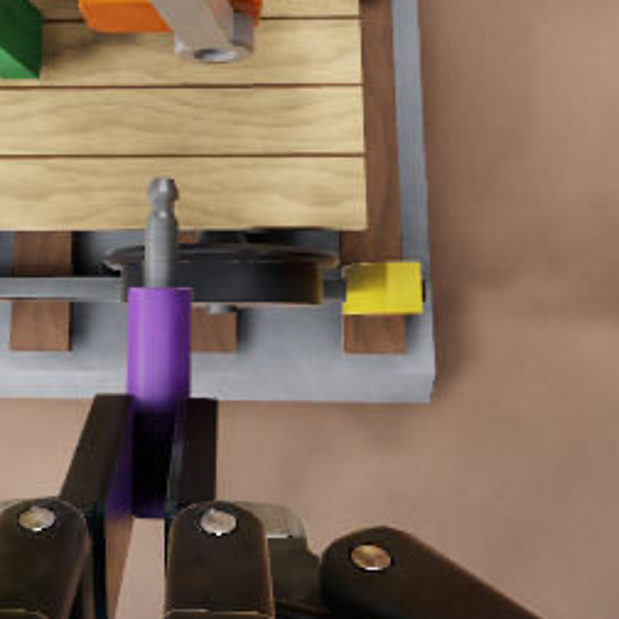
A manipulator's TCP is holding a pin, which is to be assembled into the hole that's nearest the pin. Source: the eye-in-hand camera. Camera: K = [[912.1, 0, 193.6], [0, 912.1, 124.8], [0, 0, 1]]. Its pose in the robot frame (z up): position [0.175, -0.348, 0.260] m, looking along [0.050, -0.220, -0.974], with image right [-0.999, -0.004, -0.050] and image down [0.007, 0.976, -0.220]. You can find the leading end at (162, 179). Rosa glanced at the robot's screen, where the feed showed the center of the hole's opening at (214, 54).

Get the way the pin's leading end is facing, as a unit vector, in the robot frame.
[-0.01, -1.00, 0.03]

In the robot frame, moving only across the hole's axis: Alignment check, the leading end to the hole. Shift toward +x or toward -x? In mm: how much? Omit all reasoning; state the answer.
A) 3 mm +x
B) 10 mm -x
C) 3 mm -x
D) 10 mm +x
B

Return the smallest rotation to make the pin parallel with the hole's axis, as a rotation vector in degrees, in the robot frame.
[1, 0, 1]

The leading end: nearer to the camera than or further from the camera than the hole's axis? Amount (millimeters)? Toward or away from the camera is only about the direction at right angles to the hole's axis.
further, 2 mm

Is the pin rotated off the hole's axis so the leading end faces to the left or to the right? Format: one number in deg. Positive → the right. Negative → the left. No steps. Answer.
1

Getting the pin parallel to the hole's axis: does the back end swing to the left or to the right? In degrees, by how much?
right, 1 deg
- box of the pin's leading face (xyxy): [148, 177, 177, 180]
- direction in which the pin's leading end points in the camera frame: [0.01, -0.98, 0.19]
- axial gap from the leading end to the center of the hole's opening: 23 mm
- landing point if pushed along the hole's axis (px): (164, 56)
